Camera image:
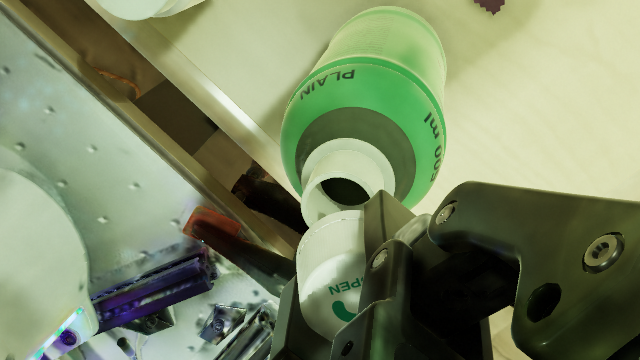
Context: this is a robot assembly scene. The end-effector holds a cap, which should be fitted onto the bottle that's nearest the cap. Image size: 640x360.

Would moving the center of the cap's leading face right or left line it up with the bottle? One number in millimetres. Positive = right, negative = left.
-7.4

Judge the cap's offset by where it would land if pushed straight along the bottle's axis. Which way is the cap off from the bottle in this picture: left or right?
right

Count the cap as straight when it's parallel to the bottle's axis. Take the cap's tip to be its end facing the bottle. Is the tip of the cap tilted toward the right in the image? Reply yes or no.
no

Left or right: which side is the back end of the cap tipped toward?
Right

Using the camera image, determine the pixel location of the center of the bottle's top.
(339, 208)

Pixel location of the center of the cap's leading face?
(351, 257)

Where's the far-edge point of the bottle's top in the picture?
(329, 242)

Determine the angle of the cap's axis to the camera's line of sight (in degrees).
34 degrees

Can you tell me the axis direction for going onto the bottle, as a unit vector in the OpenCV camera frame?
[0.17, -0.39, 0.91]

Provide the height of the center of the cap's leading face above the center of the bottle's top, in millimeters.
26.9 mm

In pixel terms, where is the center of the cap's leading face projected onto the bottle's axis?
(325, 249)

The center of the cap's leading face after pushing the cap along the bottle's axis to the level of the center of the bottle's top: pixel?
(361, 215)
